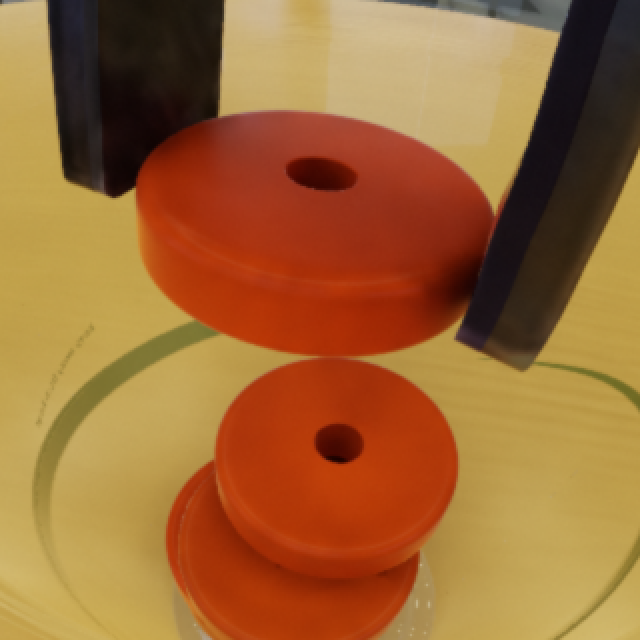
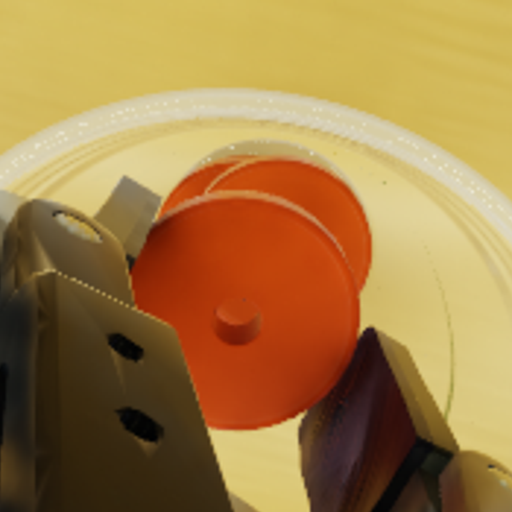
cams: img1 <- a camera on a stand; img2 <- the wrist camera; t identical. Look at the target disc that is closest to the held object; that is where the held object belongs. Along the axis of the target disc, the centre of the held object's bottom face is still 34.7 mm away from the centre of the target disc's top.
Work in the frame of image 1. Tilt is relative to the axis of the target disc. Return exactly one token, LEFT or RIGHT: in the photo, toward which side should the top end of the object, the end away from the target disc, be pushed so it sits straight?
LEFT

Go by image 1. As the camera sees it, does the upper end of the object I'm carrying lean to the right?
Yes

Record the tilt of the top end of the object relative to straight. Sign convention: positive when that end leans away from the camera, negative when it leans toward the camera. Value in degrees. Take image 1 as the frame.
2°

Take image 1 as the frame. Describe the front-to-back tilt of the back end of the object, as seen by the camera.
Leaning away from the camera

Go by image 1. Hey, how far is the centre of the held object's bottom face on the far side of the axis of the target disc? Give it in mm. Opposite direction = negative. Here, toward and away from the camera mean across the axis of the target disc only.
0.9

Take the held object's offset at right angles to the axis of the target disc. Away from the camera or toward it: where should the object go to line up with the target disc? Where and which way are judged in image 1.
Toward it
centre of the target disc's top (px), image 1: (339, 442)
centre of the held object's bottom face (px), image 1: (310, 245)
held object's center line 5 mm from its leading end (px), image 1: (316, 207)
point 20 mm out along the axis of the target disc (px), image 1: (353, 349)
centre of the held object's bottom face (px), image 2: (236, 303)
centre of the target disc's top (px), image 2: (278, 254)
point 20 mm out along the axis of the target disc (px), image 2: (275, 286)
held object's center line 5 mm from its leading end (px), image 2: (236, 313)
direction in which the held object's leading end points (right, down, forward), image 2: [0.00, -0.28, 0.96]
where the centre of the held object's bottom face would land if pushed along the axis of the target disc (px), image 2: (248, 244)
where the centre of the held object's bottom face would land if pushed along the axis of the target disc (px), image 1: (299, 432)

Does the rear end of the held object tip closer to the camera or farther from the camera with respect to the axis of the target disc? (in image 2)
closer

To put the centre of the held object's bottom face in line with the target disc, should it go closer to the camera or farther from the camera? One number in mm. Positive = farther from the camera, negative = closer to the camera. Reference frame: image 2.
1.3
